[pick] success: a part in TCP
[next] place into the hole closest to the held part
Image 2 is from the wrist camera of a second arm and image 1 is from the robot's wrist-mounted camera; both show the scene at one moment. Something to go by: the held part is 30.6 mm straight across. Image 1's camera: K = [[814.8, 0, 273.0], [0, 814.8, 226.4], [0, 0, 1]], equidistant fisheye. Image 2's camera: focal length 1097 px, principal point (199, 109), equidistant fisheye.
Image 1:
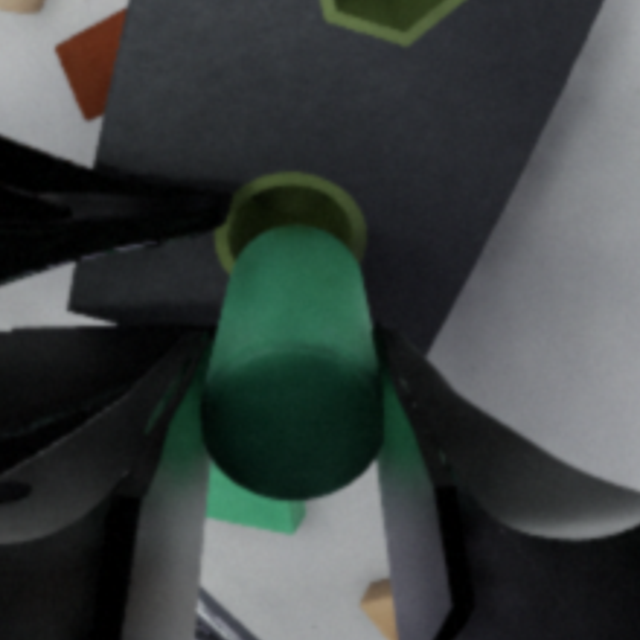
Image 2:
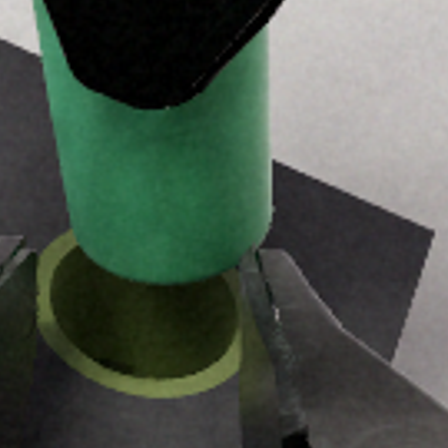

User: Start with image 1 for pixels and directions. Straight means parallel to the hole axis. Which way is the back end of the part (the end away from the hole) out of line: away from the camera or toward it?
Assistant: Toward it
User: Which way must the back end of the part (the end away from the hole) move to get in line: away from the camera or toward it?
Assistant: Away from the camera
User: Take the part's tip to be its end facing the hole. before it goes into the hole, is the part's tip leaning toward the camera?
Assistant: no
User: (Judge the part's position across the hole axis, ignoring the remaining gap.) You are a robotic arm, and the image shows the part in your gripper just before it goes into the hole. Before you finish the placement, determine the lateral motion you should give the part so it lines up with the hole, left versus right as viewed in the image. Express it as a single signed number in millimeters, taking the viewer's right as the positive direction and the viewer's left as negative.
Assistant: -1.5 mm
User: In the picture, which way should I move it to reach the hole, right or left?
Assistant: left
